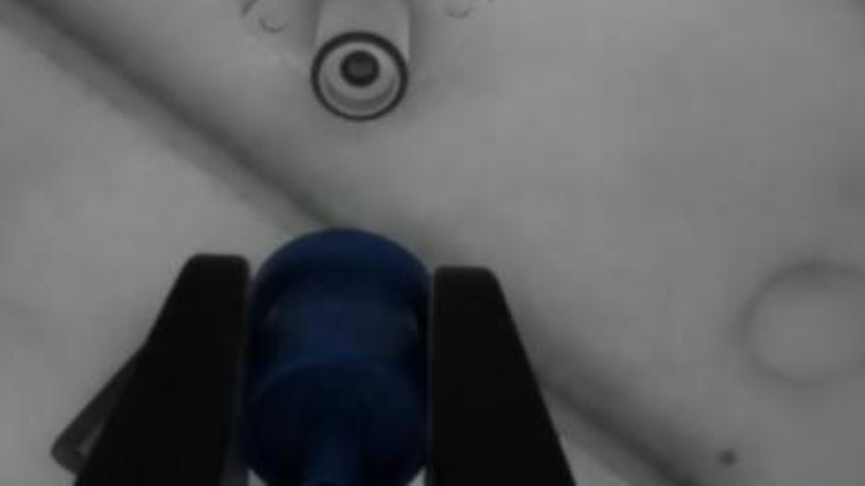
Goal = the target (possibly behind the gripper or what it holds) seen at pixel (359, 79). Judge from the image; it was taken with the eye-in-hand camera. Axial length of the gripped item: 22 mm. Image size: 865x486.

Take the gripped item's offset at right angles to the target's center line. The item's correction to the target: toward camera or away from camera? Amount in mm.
Toward camera, 8 mm.
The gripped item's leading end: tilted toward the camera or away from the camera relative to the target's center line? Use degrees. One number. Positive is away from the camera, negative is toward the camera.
-1
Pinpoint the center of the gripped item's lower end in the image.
(343, 309)
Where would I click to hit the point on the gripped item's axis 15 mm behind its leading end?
(335, 432)
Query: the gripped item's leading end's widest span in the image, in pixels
194
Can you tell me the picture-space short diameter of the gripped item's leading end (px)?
164
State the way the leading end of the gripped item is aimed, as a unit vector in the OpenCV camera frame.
[0.06, -0.41, 0.91]
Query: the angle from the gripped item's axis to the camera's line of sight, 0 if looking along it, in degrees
32
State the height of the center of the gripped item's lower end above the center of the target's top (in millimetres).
25
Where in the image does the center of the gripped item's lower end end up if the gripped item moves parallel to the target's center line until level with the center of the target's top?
(356, 158)
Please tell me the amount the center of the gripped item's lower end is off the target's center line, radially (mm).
8
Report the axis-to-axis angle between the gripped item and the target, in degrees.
1
